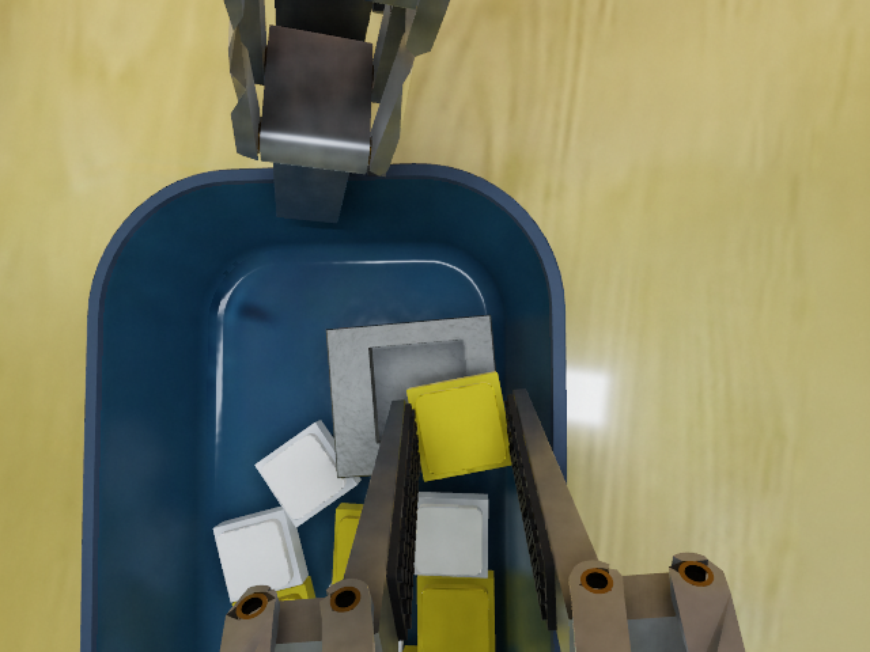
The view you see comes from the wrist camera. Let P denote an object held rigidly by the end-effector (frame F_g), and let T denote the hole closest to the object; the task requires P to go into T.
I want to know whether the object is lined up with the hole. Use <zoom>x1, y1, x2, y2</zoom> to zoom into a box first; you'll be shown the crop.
<zoom>310, 270, 600, 560</zoom>
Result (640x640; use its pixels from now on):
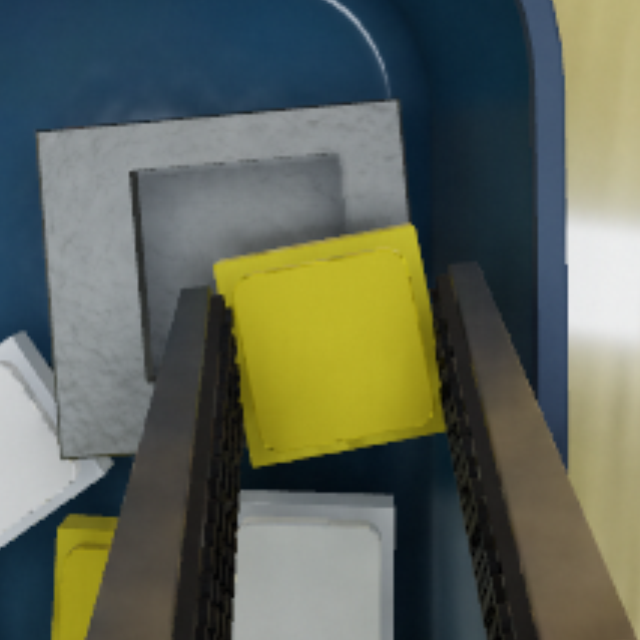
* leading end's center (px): (333, 338)
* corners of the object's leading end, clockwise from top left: (218, 260), (410, 222), (450, 417), (256, 454)
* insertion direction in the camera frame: [0.06, 0.05, 1.00]
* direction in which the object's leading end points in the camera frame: [0.05, 0.04, 1.00]
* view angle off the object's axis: 8°
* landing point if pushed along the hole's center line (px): (334, 328)
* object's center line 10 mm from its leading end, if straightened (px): (332, 346)
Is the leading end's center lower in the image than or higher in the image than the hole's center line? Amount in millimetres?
lower, 10.2 mm
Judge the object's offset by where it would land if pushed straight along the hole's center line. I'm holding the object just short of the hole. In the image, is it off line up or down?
down
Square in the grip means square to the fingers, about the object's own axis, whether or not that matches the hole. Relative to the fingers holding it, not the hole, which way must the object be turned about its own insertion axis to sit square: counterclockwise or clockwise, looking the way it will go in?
Clockwise
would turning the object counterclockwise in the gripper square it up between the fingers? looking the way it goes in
no
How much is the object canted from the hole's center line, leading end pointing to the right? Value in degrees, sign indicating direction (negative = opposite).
0
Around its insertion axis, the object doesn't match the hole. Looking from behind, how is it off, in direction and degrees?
Counter-clockwise by 6°
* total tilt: 1°
